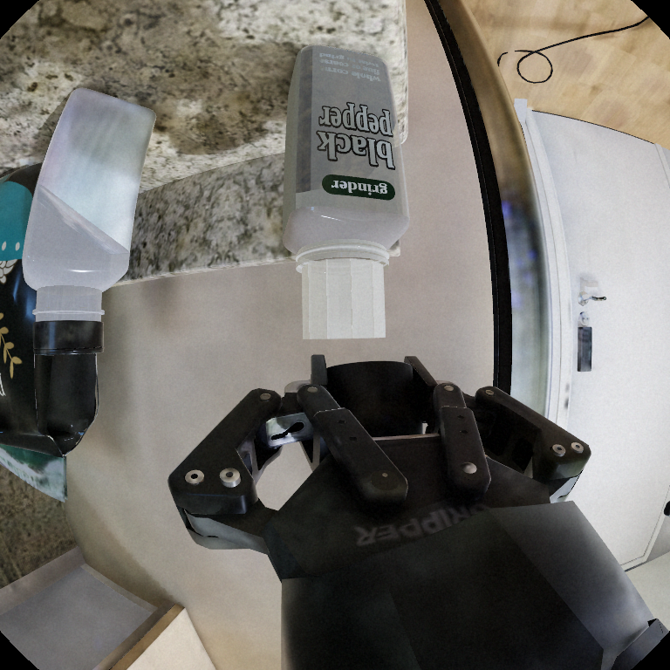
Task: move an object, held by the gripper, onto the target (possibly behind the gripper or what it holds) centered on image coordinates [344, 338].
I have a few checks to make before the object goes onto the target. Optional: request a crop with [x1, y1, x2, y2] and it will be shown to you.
[230, 290, 460, 520]
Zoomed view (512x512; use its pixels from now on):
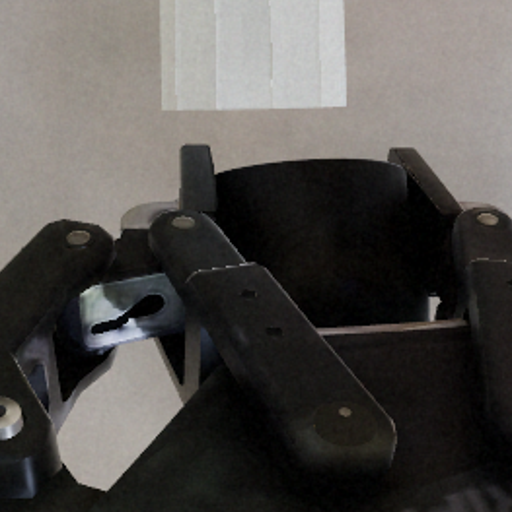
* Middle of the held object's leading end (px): x=304, y=177
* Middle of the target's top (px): x=255, y=108
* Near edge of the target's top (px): x=251, y=109
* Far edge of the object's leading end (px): x=302, y=191
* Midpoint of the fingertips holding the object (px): x=297, y=177
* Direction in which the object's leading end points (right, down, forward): [-0.04, -0.96, 0.27]
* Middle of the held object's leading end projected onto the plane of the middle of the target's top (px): x=303, y=107
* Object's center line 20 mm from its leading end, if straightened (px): x=304, y=260
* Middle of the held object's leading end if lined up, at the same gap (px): x=256, y=180
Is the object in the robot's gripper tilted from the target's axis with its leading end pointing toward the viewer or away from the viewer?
Away
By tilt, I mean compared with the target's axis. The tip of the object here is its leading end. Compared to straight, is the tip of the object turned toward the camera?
No
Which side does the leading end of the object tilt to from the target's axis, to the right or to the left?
Left
